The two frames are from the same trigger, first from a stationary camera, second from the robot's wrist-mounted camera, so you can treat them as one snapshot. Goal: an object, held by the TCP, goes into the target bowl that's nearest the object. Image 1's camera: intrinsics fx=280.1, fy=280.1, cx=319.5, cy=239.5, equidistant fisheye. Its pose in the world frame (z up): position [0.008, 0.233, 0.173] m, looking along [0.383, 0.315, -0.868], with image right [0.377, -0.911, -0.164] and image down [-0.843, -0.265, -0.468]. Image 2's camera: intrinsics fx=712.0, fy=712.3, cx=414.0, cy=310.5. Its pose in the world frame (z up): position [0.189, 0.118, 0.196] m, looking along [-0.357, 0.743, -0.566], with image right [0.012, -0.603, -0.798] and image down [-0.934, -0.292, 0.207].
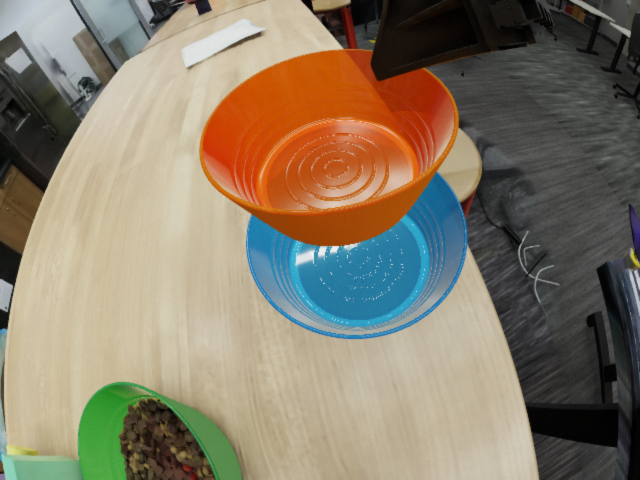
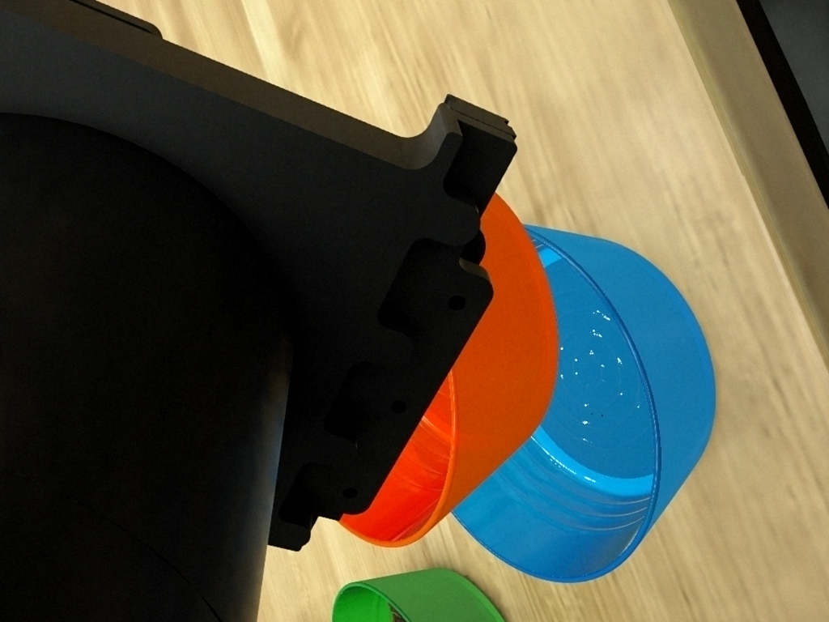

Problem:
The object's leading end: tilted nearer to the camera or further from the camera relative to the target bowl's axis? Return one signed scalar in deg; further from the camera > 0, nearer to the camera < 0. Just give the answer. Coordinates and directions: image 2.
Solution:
-0.6

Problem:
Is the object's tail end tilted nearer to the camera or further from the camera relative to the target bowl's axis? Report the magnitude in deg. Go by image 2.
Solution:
Further, 0.6 degrees

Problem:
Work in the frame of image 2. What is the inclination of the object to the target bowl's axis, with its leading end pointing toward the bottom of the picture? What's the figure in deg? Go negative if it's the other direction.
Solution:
-0.5

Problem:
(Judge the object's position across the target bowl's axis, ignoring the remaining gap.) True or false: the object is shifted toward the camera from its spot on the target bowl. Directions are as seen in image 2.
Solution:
False

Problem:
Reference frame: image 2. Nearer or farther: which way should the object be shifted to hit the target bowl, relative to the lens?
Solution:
Nearer
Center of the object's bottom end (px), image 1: [336, 172]
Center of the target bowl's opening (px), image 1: [354, 221]
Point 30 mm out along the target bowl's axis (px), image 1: [350, 185]
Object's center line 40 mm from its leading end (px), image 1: [325, 117]
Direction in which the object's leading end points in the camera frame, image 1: [0.17, 0.46, 0.87]
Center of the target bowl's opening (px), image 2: [499, 402]
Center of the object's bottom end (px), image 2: [453, 313]
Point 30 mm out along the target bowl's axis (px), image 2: [426, 430]
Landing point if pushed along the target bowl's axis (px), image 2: [463, 310]
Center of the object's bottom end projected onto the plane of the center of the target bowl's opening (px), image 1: [337, 177]
